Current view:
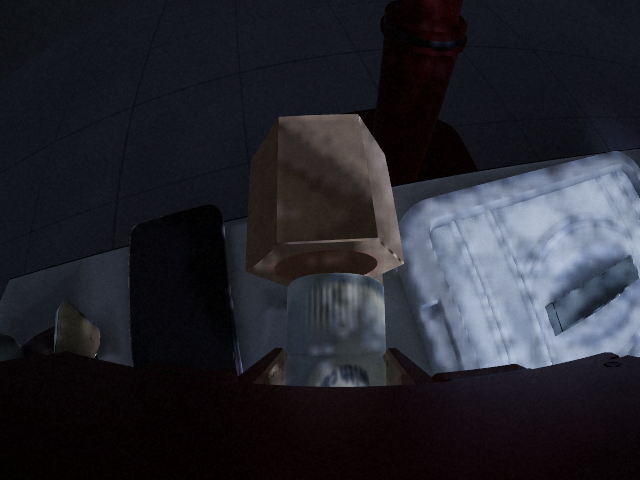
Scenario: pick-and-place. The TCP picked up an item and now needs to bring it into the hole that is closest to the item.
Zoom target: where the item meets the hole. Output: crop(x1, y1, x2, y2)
crop(240, 220, 430, 410)
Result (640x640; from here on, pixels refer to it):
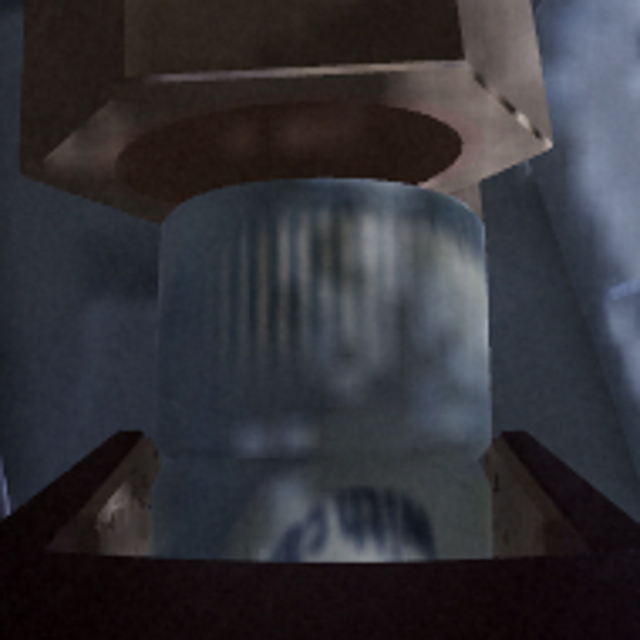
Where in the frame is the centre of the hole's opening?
(289, 164)
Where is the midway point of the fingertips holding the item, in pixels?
(321, 520)
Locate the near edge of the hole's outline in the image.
(282, 102)
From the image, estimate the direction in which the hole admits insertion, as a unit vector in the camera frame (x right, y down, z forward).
[-0.06, -0.92, 0.39]
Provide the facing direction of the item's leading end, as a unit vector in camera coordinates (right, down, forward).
[0.01, -0.92, 0.39]
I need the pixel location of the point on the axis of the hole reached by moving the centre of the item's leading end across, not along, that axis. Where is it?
(292, 213)
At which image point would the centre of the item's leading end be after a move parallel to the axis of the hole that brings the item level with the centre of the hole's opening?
(319, 173)
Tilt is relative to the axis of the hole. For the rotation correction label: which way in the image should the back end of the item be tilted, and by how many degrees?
Right, 4°
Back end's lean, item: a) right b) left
b
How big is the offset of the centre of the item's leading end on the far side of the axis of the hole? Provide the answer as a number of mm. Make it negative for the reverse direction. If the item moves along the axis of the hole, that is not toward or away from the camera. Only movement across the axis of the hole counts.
4.6
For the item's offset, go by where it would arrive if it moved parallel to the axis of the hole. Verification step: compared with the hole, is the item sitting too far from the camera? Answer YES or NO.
YES
